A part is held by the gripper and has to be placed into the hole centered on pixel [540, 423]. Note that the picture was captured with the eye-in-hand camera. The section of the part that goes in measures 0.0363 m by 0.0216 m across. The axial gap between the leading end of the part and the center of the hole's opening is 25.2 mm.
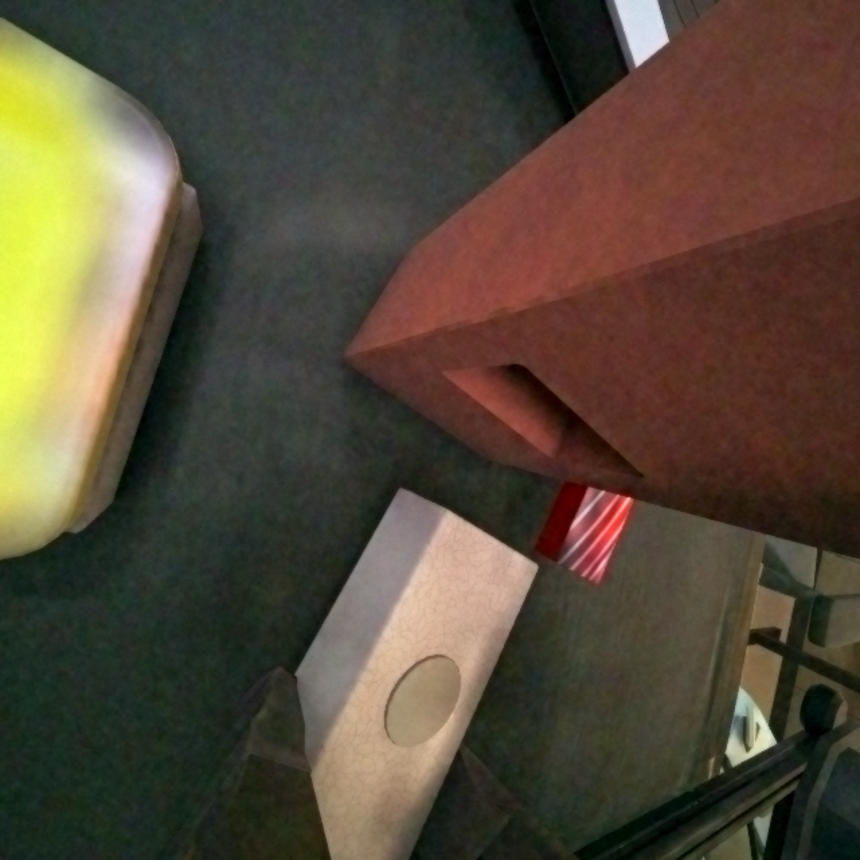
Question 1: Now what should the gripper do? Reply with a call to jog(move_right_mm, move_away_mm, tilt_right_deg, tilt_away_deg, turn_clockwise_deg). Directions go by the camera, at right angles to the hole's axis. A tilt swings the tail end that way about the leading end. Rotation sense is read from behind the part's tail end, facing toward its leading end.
jog(3.7, -23.1, 0, 3, -4)
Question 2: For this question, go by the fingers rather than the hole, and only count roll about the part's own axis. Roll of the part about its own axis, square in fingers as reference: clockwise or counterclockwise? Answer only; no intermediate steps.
clockwise
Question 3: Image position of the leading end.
[470, 525]
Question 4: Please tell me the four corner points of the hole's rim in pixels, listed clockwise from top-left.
[438, 371], [521, 363], [646, 478], [550, 458]
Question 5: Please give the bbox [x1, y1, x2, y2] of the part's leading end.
[398, 485, 541, 566]
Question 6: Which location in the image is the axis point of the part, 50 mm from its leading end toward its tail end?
[370, 725]
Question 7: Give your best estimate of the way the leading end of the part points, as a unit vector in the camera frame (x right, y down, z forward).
[0.48, -0.85, 0.21]
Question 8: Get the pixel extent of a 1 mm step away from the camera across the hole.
1.5
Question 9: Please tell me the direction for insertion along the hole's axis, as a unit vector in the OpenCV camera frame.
[0.47, -0.86, 0.17]
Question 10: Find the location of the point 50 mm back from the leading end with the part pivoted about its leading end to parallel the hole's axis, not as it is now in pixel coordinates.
[372, 719]
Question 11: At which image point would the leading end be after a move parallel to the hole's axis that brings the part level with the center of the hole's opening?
[513, 440]
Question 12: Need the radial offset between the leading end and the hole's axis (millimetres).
23 mm
